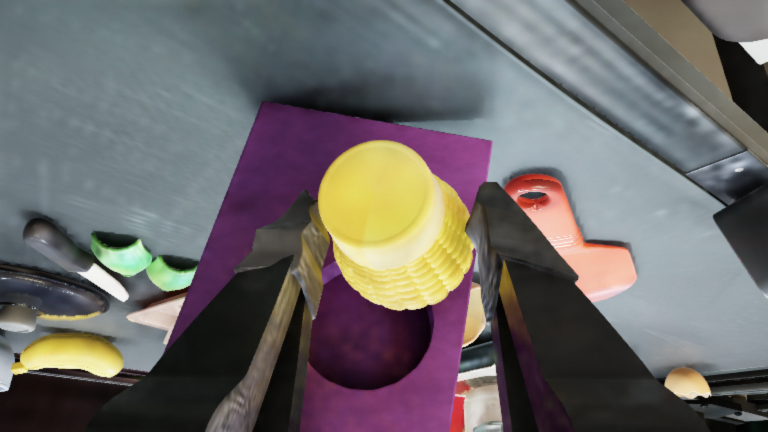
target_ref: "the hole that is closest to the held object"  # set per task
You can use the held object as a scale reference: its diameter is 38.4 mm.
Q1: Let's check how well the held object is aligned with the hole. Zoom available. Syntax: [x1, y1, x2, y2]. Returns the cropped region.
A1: [180, 72, 540, 432]
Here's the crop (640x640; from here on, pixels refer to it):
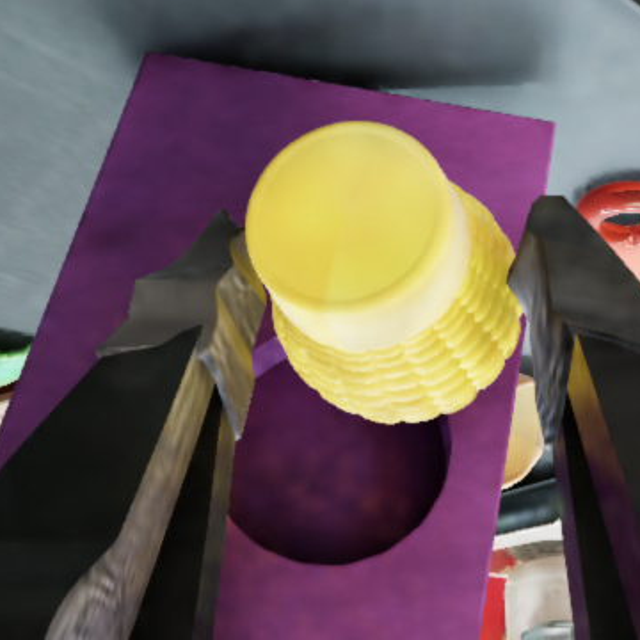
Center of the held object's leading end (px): [404, 306]
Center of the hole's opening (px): [328, 438]
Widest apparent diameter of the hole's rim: 246 px
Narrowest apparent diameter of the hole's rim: 239 px
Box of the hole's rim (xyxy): [206, 324, 450, 565]
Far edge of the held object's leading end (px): [401, 198]
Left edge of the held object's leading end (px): [290, 314]
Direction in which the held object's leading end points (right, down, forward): [0.23, 0.34, 0.91]
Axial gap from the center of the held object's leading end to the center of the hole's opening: 16.9 mm
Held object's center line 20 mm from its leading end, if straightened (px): [410, 251]
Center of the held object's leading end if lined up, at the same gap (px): [325, 407]
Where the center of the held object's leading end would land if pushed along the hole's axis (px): [400, 344]
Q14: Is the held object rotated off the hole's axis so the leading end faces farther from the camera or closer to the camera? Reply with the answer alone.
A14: Farther
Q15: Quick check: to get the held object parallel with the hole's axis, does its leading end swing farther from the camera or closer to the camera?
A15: Closer
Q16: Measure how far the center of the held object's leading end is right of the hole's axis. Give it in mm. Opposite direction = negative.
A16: 12.3
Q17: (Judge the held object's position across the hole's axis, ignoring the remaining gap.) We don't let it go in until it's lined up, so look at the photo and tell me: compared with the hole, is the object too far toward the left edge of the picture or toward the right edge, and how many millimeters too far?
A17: Toward the right edge, 12.3 mm
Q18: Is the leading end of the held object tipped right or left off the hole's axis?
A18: Right
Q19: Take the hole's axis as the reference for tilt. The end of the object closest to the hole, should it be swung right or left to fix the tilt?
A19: It should be swung left.
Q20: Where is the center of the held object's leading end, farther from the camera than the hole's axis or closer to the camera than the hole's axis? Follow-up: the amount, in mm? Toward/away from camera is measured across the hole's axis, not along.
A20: 16.8 mm farther
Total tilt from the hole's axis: 14 deg
